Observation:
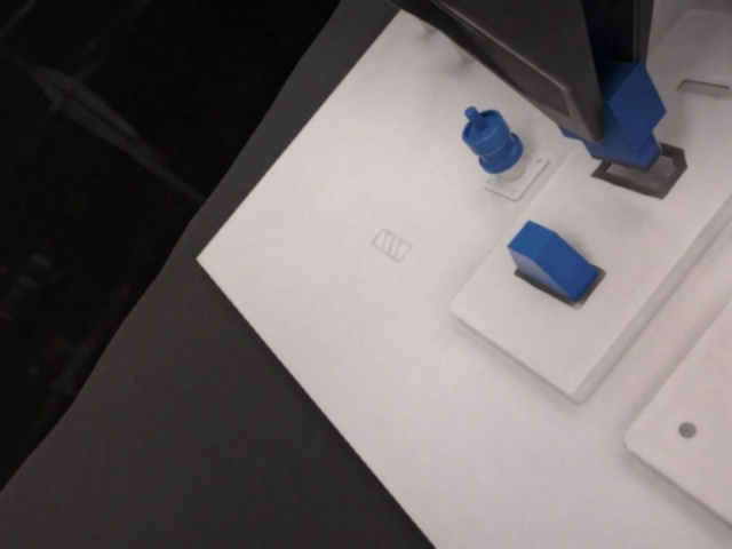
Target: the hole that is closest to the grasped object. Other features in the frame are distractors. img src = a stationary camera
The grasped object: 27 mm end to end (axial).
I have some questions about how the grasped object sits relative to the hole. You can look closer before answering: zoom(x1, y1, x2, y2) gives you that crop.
zoom(532, 80, 732, 280)
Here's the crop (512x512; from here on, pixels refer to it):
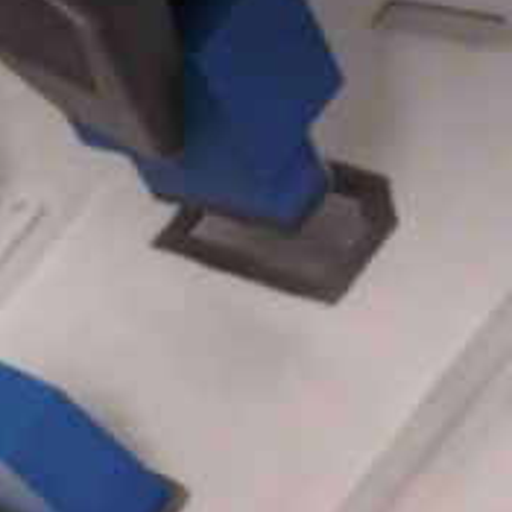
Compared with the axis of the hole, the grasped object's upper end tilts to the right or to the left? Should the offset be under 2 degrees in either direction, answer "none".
none
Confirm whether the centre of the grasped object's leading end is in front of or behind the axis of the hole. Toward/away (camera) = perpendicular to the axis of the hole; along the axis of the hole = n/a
In front
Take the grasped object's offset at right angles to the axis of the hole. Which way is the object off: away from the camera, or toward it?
toward
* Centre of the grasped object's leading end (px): x=247, y=186
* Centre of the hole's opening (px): x=281, y=218
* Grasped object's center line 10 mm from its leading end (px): x=208, y=117
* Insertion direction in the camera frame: [0.59, 0.50, 0.63]
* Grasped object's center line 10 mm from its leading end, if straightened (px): x=210, y=118
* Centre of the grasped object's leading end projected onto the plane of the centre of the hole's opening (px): x=301, y=286
